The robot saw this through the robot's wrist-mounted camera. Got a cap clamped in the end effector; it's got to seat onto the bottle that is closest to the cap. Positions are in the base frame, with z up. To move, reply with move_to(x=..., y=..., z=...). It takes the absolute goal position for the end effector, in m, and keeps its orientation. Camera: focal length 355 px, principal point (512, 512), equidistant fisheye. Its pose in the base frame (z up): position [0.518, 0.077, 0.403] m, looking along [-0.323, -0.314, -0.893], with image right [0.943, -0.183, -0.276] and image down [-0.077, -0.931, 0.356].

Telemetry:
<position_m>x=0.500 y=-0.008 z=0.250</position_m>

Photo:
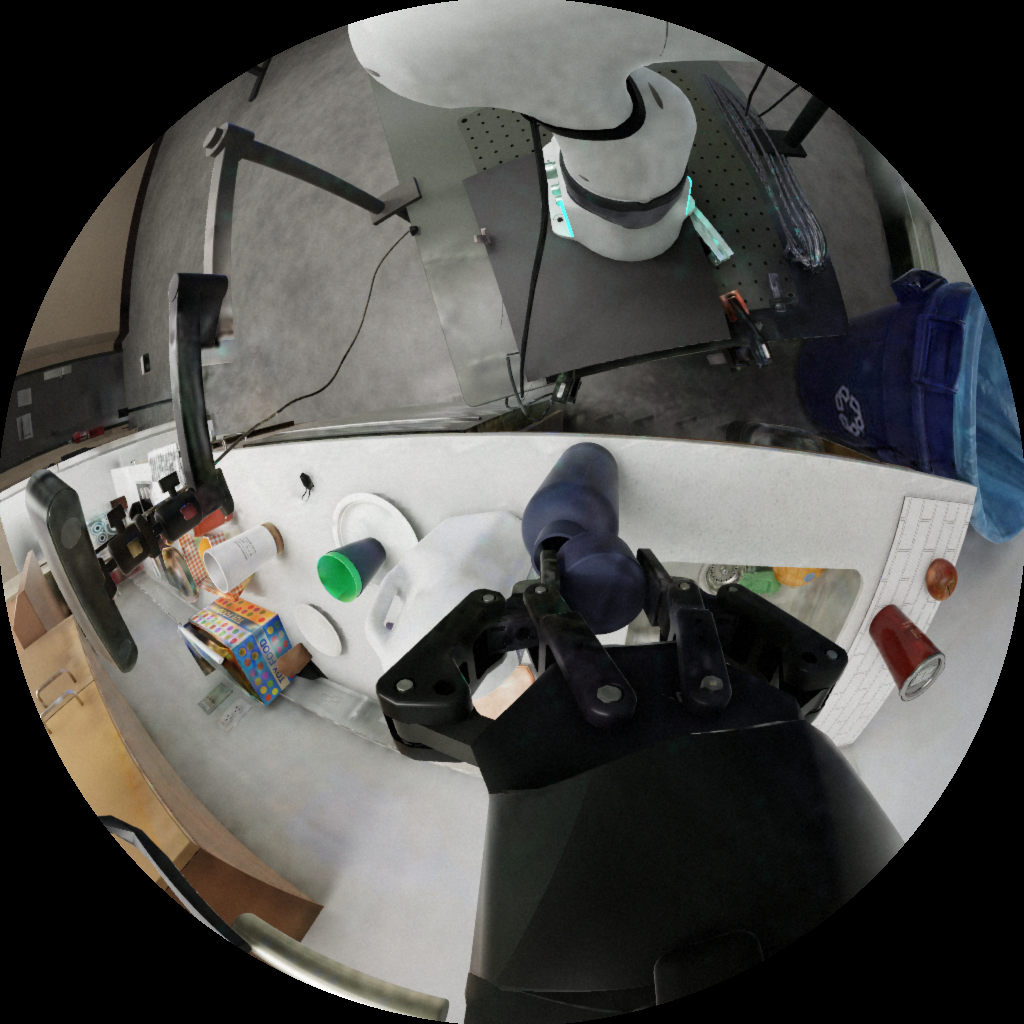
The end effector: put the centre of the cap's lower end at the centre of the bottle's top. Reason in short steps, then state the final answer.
Now at x=0.500 y=-0.008 z=0.250
Move by x=-0.024 y=-0.011 z=-0.033
x: 0.500 - 0.024 = 0.476
y: -0.008 - 0.011 = -0.019
z: 0.250 - 0.033 = 0.217
So: move_to(x=0.476, y=-0.019, z=0.217)
